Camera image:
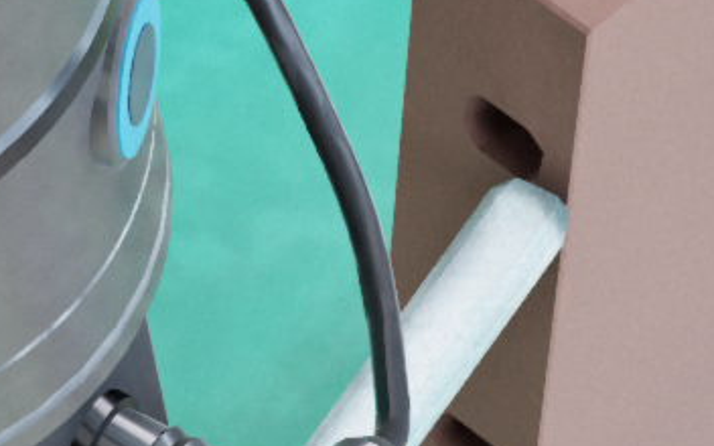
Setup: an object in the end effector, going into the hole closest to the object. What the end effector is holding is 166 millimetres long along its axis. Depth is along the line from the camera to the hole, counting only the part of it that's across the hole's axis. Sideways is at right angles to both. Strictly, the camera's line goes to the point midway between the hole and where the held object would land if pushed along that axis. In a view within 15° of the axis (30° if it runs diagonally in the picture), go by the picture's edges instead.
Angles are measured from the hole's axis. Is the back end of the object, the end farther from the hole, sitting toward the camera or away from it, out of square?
Toward the camera
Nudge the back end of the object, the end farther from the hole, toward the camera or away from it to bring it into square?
Away from it
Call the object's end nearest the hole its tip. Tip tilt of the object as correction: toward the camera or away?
As correction, the tip should be tilted 4° toward the camera.
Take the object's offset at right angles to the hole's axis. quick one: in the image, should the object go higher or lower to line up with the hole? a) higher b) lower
a
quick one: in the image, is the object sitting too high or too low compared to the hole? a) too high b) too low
b
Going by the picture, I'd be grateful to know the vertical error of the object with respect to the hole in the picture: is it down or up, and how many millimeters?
Down, 8 mm
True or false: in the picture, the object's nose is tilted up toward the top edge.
True
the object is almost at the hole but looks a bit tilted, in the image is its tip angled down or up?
its tip is angled up.
